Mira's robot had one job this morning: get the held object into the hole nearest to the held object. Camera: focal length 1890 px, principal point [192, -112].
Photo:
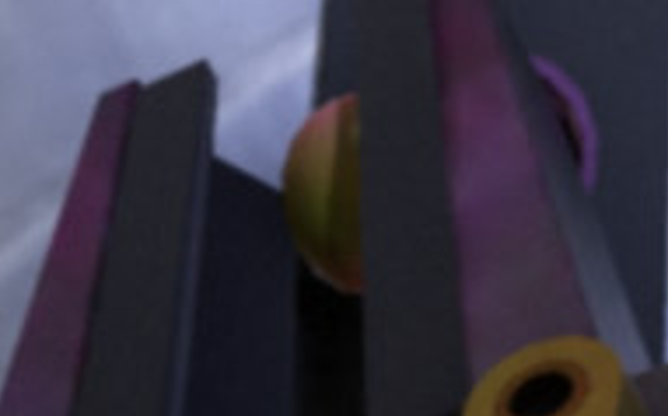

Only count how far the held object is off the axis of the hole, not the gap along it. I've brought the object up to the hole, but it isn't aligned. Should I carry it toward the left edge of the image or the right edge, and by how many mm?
The right edge, 12.7 mm

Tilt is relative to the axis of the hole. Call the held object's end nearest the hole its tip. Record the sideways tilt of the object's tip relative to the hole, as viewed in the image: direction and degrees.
Right, 5°

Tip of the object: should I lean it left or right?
Left.

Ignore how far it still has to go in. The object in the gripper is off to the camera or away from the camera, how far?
To the camera, 3.7 mm.

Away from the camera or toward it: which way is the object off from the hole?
toward

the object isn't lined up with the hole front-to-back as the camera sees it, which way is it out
forward, toward the camera
